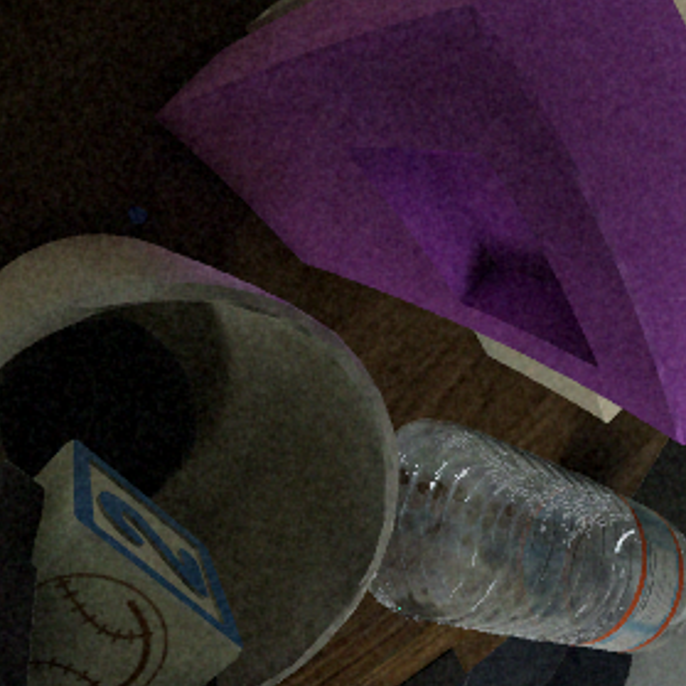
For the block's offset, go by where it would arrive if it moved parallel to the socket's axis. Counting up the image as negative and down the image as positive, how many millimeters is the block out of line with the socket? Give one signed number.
-2.9 mm
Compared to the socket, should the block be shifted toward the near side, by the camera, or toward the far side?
Toward the far side, 6.9 mm.
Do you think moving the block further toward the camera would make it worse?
Yes
